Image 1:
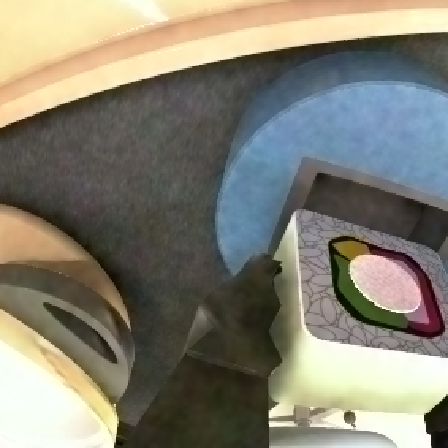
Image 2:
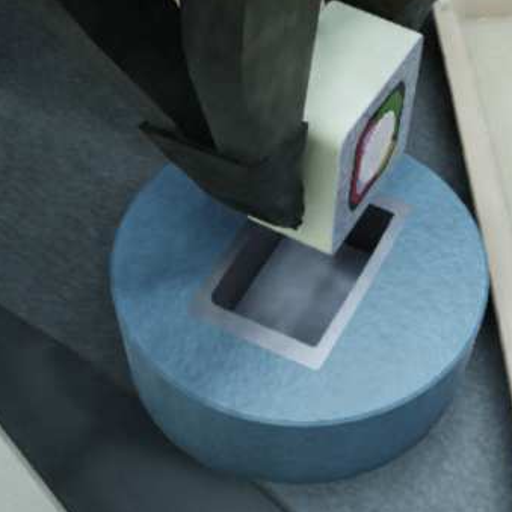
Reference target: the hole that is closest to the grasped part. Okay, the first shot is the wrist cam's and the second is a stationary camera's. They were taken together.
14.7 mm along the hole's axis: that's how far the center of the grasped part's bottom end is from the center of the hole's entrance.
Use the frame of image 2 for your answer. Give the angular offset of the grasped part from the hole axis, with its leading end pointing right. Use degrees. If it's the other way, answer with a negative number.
0

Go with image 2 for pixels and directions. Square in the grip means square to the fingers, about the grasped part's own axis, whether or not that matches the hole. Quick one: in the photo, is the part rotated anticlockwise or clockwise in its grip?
It's rotated anticlockwise in its grip.

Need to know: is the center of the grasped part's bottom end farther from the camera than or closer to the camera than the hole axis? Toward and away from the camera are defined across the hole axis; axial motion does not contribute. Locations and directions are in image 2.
Farther

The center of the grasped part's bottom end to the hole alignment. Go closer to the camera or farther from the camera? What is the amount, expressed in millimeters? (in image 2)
Closer, 8 mm
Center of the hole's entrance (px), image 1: (374, 233)
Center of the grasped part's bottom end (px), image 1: (350, 261)
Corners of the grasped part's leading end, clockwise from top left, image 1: (295, 205), (434, 246), (394, 304), (265, 275)
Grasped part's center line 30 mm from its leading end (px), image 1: (372, 363)
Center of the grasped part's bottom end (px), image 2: (327, 185)
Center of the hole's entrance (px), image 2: (305, 254)
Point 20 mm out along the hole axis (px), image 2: (308, 197)
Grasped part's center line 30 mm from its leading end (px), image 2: (336, 82)
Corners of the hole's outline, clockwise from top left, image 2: (294, 173), (395, 213), (317, 349), (204, 300)
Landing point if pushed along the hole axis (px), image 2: (323, 227)
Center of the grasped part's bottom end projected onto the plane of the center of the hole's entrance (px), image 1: (343, 225)

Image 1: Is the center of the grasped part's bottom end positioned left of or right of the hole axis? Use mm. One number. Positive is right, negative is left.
-8
